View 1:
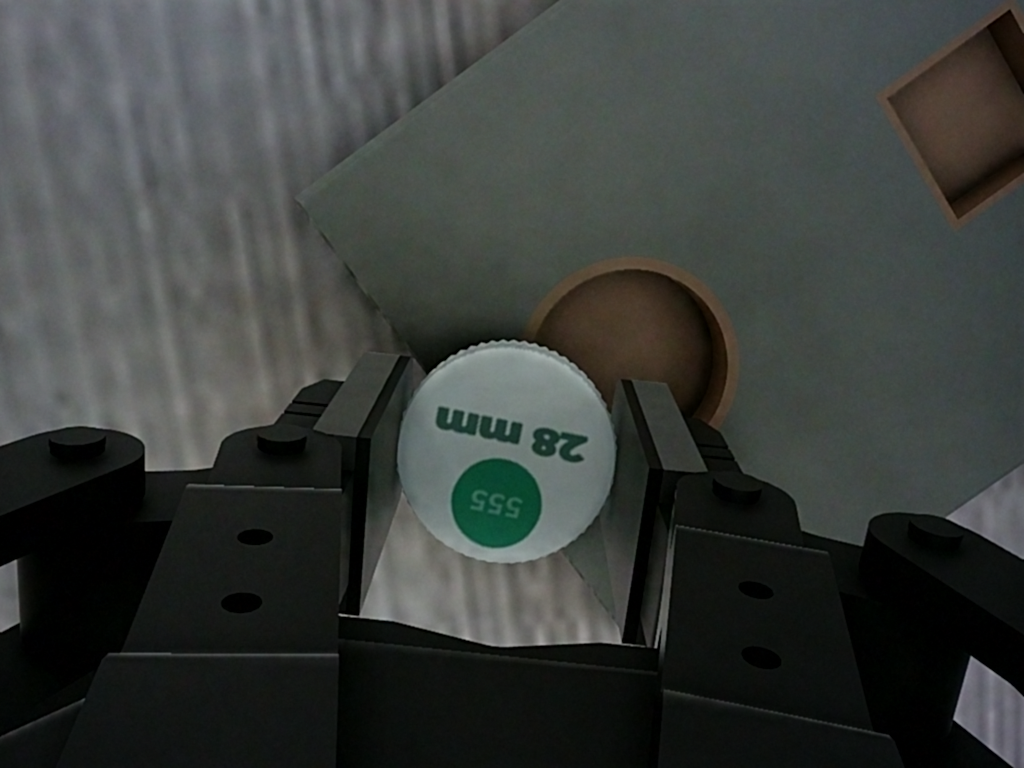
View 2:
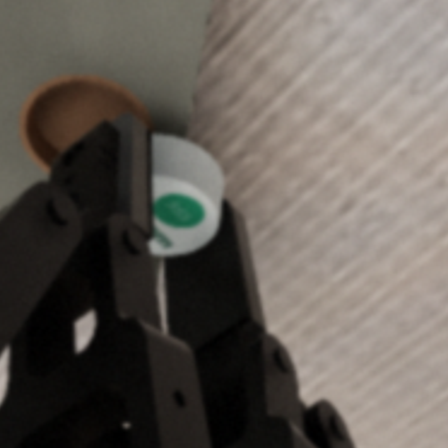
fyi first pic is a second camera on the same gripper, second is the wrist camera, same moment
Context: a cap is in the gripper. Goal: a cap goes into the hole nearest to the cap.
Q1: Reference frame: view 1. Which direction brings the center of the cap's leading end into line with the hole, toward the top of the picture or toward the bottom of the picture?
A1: up
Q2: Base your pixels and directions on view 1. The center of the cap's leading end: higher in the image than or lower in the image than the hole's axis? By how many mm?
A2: 9.3 mm lower
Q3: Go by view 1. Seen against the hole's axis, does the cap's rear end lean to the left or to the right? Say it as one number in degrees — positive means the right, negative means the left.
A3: -5
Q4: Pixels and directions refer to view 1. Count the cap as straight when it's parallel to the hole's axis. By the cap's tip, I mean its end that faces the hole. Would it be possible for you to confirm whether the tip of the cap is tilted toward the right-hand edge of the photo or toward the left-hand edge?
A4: It is tilted toward the right-hand edge.
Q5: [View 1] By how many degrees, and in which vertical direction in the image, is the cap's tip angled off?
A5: 10° down
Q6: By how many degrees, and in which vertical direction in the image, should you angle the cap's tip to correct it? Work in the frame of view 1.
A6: 10° up
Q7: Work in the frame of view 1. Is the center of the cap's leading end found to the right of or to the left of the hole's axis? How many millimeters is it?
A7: 19.7 mm left
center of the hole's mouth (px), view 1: (628, 370)
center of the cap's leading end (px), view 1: (507, 443)
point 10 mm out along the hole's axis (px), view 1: (642, 383)
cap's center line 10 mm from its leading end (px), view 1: (507, 450)
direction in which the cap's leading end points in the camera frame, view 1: [-0.01, -0.04, 1.00]
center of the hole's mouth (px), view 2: (86, 132)
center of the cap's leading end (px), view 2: (163, 175)
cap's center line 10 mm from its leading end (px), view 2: (156, 209)
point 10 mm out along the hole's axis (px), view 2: (78, 157)
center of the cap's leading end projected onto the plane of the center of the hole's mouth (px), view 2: (166, 158)
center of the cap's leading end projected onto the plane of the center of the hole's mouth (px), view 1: (503, 431)
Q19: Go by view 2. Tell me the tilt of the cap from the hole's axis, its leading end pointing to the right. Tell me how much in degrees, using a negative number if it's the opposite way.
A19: 1
